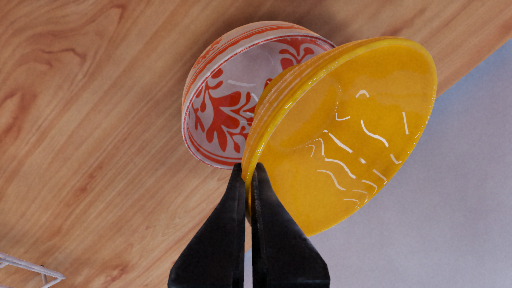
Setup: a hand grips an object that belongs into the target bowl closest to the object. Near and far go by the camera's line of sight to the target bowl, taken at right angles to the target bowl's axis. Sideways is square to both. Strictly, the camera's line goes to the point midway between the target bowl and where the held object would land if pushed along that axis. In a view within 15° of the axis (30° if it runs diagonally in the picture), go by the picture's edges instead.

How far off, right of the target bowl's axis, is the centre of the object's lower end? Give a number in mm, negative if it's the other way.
15

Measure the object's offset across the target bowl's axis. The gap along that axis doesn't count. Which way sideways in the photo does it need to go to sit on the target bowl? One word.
left

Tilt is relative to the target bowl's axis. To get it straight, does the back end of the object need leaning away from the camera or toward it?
Away from the camera

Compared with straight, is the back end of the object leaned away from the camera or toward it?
Toward the camera

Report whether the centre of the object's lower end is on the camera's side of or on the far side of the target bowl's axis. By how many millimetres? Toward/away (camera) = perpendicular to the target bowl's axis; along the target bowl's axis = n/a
12 mm to the camera's side

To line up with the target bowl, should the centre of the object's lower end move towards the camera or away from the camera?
away

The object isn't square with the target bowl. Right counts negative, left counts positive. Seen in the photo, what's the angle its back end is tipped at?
-12°

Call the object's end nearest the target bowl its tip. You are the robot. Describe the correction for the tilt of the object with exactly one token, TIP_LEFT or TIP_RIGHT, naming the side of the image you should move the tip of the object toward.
TIP_RIGHT

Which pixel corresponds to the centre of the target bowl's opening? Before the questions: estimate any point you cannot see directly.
(269, 111)

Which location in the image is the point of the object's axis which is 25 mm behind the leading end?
(318, 127)

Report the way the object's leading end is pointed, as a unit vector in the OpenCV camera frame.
[-0.53, -0.57, 0.63]

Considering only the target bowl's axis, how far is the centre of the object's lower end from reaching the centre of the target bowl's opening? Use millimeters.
14 mm

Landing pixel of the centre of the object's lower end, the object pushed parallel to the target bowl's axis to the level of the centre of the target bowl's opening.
(283, 89)

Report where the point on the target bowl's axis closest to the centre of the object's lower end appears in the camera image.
(278, 126)
